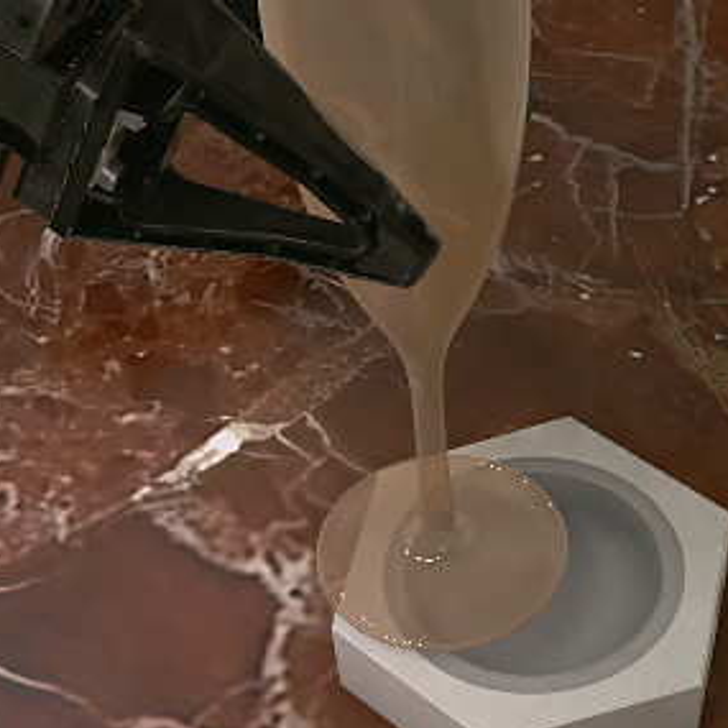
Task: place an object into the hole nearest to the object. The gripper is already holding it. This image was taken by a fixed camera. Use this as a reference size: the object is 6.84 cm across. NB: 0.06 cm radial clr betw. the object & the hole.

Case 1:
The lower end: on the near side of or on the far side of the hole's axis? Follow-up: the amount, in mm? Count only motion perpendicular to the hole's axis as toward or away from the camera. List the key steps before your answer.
Lower end at (440, 552), hole at (531, 570)
Gap along the axis ≈ 5.5 mm
Pushed straight in, it lands at (441, 564)
Its miss has a component of 10.7 px to the far side
Scale that way ≈ 2.9 px/mm
Offset = 10.7 / 2.9 = 3.7 mm
=> Far side, 3.7 mm
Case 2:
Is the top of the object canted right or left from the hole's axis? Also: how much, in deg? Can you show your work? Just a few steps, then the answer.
Lower end at (440, 552)
50 mm back along its center line: (430, 431)
If it were straight, that would be at (430, 434)
The difference has a component of 0.2 px left
At about 3.98 px/mm, that's 0.2 / 3.98 = 0.1 mm
Its top leans asin(0.1 / 50) = 0° that way
=> 0 degrees
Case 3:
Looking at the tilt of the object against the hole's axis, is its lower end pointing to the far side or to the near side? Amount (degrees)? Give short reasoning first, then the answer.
Lower end at (440, 552)
50 mm back along its center line: (430, 431)
If it were straight, that would be at (430, 434)
The difference has a component of 3.7 px to the far side
At about 2.98 px/mm, that's 3.7 / 2.98 = 1.2 mm
Its top leans asin(1.2 / 50) = 1° that way, so its lower end points to the near side
=> Near side, 1 degree
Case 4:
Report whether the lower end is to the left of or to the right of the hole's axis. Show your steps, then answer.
Lower end at (440, 552), hole at (531, 570)
Gap along the axis ≈ 5.5 mm
Pushed straight in, it lands at (441, 564)
Its miss has a component of 89.3 px left
Scale that way ≈ 3.69 px/mm
Offset = 89.3 / 3.69 = 24.2 mm
=> Left
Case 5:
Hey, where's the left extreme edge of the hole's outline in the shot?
(403, 577)
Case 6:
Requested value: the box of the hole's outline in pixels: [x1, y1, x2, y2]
[403, 472, 662, 675]
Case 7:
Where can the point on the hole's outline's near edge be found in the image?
(538, 676)
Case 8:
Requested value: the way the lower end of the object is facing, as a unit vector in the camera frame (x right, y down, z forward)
[0.19, 0.60, 0.78]
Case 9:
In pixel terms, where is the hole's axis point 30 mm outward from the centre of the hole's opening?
(529, 502)
